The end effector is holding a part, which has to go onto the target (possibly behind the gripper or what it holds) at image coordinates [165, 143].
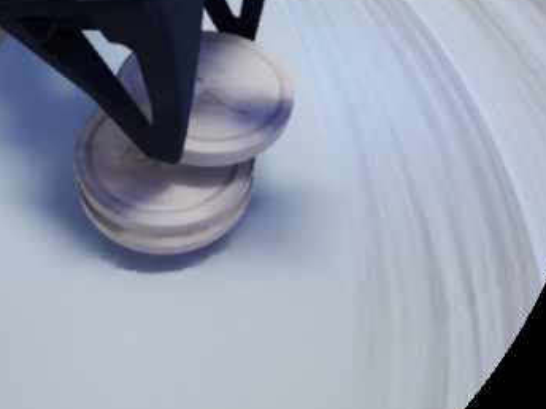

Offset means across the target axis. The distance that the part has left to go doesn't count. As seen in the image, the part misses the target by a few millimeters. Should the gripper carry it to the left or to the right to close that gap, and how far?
To the left, 15.4 mm
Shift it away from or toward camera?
Toward
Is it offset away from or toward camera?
Away
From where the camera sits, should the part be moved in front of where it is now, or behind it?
in front
